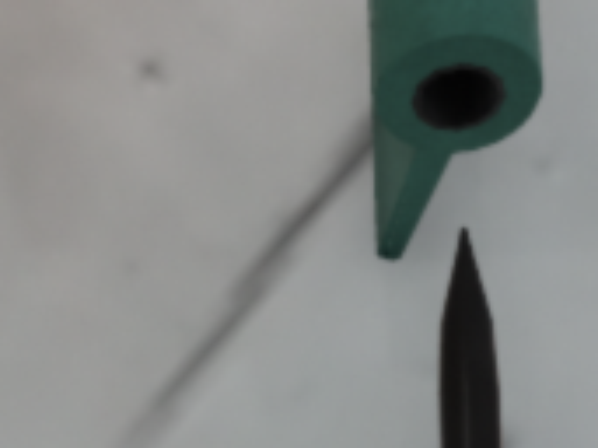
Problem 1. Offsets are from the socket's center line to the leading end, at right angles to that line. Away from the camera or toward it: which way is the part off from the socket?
toward

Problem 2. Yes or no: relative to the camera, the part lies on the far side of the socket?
No

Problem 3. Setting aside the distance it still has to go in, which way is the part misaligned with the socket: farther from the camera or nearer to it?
Nearer

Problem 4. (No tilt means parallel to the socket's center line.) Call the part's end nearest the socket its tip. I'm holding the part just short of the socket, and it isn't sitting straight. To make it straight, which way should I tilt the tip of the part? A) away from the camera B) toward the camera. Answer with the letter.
A
